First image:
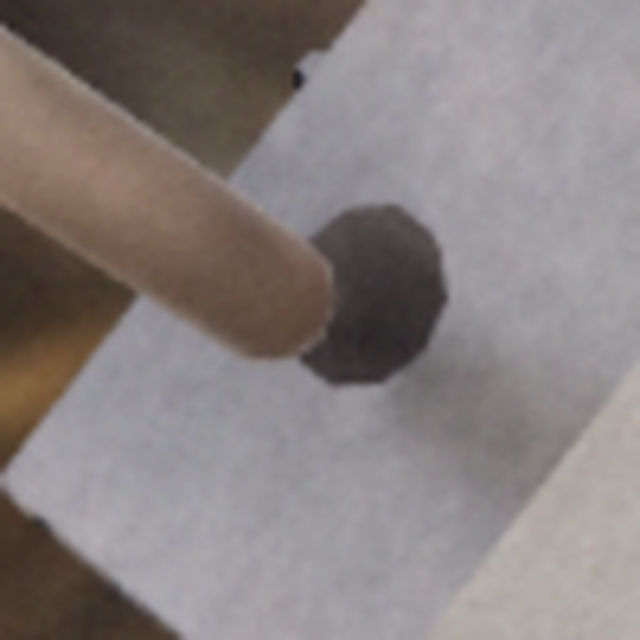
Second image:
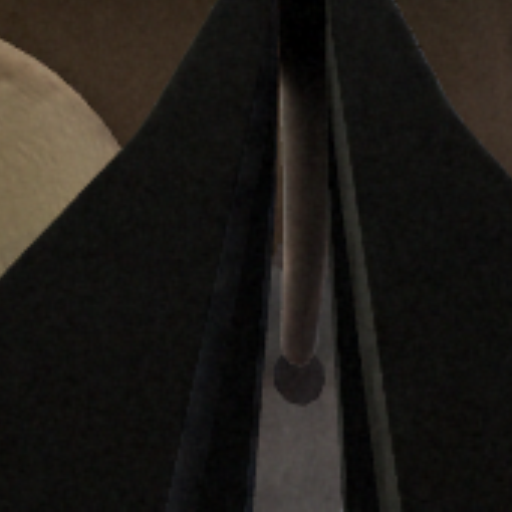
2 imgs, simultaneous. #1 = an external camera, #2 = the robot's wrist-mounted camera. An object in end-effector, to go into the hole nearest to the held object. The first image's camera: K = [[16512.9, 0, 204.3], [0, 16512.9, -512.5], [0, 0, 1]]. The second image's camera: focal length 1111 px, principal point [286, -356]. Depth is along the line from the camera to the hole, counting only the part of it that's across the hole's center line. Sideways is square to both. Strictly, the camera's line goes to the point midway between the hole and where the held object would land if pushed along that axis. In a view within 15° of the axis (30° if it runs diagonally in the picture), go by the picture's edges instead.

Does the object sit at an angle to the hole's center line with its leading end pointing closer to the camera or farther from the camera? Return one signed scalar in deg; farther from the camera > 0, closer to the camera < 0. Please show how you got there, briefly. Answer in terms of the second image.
If it were straight, the object would be seen about 22° from end-on
It's seen about 23° from end-on
Its back end leans 23 - 22 = 1° farther from the camera, so its leading end points closer to the camera
Answer: -1
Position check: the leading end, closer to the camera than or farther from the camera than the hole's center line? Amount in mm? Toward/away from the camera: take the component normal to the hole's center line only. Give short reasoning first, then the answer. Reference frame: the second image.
The second image: leading end at [299, 353], hole at [299, 376]
The first image: leading end at [302, 318], hole at [363, 297]
Let g be the gap along the axis, d the offset away from the second image's camera, and s the offset to the right in the second image
s ≈ 0.2 mm
In the second image it looks 2.7 mm out along the axis: 0.36 g + 0.93 d = 2.7
In the first image it looks 1.3 mm out along the axis: 0.6 g - 0.16 d + 0.78 s = 1.3
Solving: g = 2.4 mm, d = 2.0 mm
Answer: 2.0 mm farther
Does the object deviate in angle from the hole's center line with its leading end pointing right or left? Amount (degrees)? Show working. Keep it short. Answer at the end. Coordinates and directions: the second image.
Leading end at [299, 353]
50 mm back along its center line: [296, 144]
If it were straight, that would be at [290, 152]
The difference has a component of 5.7 px right
At about 8.94 px/mm, that's 5.7 / 8.94 = 0.6 mm
Its back end leans asin(0.6 / 50) = 1° that way, so its leading end points left
Answer: 1° left
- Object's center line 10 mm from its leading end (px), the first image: [158, 223]
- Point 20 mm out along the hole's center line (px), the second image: [296, 308]
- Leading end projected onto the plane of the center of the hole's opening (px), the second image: [299, 361]
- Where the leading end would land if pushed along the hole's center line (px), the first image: [336, 342]
